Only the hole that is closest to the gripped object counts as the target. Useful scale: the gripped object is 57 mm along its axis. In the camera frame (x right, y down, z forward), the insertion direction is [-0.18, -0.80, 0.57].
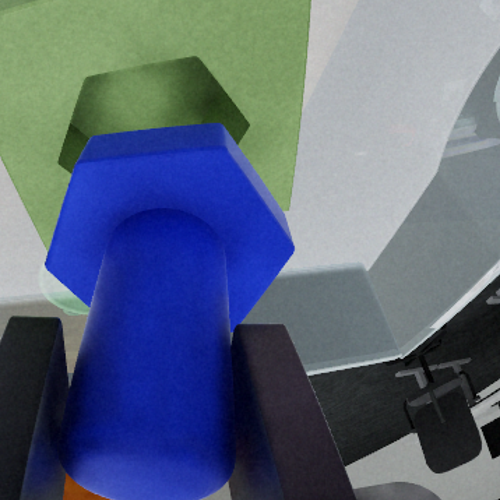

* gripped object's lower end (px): (168, 222)
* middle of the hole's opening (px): (154, 141)
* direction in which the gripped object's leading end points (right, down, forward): [0.05, -0.65, 0.76]
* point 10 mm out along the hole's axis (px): (160, 164)
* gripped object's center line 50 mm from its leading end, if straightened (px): (224, 458)
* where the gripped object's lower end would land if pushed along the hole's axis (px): (147, 134)

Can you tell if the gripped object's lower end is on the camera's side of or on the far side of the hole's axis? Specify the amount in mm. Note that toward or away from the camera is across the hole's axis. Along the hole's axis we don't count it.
camera's side, 2.9 mm

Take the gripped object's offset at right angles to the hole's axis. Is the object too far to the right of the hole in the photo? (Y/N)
N

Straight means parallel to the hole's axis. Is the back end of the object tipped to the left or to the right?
left

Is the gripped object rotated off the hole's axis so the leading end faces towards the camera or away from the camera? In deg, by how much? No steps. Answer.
away, 16°
